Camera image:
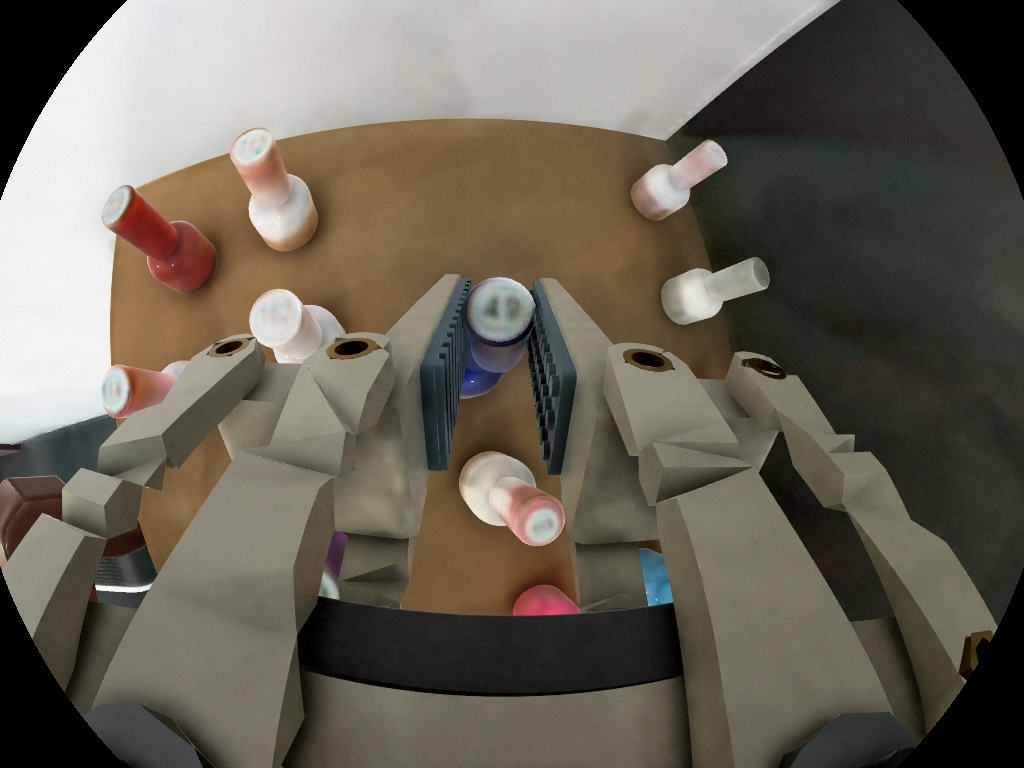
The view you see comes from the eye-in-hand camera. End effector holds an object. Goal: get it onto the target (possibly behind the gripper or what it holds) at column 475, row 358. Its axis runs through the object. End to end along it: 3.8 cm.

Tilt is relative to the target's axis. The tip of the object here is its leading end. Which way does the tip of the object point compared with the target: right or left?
Right
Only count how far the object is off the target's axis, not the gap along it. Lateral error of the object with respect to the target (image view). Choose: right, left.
Right
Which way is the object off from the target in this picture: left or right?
right
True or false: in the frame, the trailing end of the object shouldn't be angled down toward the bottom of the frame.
False
